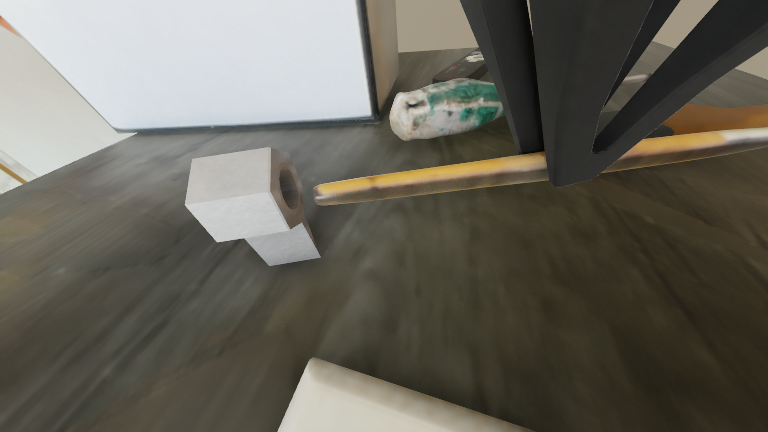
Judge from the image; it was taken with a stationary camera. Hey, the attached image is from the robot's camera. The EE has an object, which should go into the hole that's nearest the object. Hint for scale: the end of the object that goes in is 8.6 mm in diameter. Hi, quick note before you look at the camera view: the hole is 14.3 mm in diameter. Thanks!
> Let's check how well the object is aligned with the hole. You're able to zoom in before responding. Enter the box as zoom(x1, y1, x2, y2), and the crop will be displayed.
zoom(230, 110, 380, 260)
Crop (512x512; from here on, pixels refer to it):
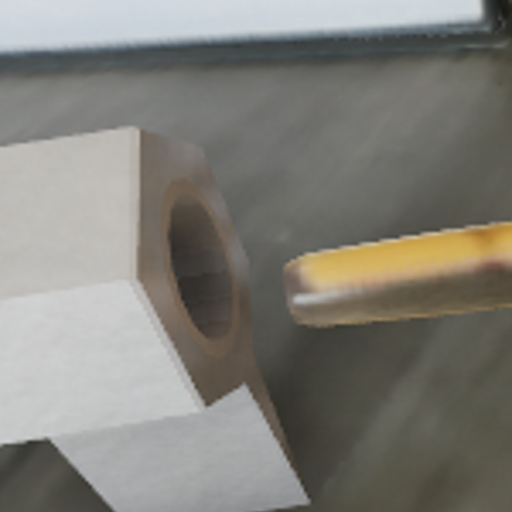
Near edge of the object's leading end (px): [284, 295]
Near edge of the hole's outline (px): [173, 272]
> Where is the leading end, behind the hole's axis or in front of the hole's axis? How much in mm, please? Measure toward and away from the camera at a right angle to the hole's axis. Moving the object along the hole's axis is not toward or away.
5.6 mm behind
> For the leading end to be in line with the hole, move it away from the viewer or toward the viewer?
Toward
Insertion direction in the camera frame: [-0.99, 0.16, -0.02]
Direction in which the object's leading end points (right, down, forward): [-0.99, 0.13, -0.05]
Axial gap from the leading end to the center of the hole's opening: 6.5 mm
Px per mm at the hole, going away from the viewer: 3.8
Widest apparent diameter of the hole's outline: 151 px
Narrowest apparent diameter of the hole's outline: 55 px
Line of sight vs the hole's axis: 70°
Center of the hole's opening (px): [203, 269]
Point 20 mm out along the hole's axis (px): [408, 236]
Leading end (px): [293, 292]
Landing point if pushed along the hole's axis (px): [231, 302]
